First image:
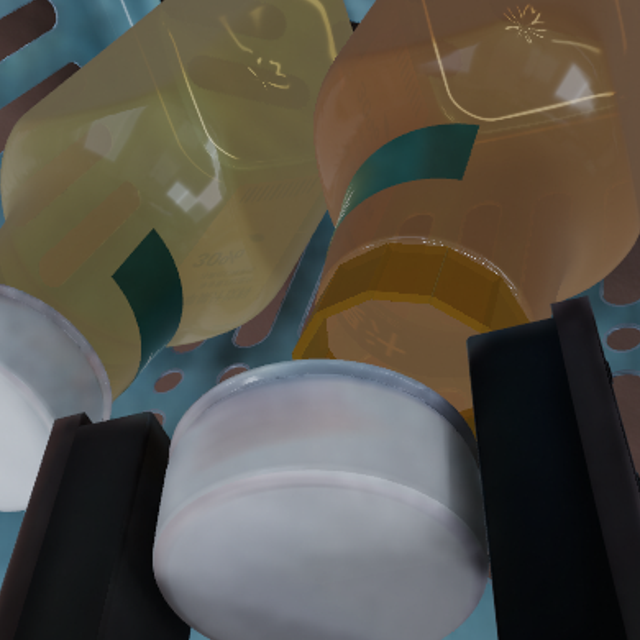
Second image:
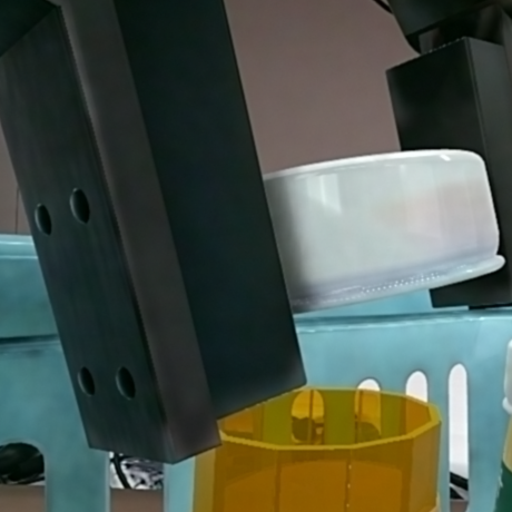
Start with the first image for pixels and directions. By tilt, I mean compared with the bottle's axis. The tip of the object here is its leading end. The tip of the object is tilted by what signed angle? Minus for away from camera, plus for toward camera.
+2°
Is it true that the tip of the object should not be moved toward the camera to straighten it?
Yes
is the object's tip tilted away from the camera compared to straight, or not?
no
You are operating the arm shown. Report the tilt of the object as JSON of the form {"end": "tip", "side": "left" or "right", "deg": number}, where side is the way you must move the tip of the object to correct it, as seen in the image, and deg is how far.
{"end": "tip", "side": "right", "deg": 15}
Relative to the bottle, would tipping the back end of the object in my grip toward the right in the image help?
No
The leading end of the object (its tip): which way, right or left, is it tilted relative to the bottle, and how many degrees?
Left, 15°
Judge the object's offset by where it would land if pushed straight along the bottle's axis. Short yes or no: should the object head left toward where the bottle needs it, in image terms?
No
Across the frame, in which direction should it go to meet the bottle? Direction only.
right
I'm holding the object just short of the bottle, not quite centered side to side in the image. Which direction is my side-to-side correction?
Rightward.
